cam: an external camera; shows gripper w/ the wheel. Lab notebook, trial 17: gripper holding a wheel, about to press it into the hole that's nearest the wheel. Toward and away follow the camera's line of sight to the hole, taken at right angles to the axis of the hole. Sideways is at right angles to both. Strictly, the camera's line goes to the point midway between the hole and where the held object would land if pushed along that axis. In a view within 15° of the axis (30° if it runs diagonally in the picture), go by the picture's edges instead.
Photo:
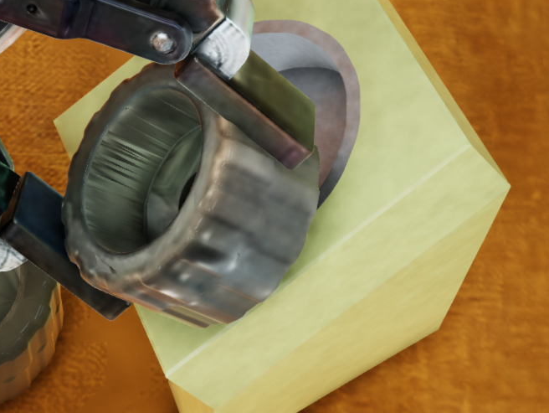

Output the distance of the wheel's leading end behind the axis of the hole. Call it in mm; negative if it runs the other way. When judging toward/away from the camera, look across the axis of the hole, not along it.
-22
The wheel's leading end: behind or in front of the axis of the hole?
In front
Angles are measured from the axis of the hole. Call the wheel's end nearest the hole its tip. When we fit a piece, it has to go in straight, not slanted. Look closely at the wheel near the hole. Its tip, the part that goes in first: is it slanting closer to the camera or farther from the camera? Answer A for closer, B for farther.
A
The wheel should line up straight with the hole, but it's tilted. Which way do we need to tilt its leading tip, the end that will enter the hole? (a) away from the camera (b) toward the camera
a
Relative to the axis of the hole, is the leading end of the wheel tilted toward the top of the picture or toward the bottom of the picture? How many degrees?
Up, 11°
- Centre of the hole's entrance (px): (238, 140)
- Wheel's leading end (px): (231, 211)
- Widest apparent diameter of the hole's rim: 249 px
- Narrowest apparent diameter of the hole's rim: 178 px
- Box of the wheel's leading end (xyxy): [148, 98, 320, 328]
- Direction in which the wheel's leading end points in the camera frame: [0.68, 0.34, 0.65]
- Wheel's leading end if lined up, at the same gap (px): (219, 125)
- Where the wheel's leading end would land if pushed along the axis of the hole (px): (250, 226)
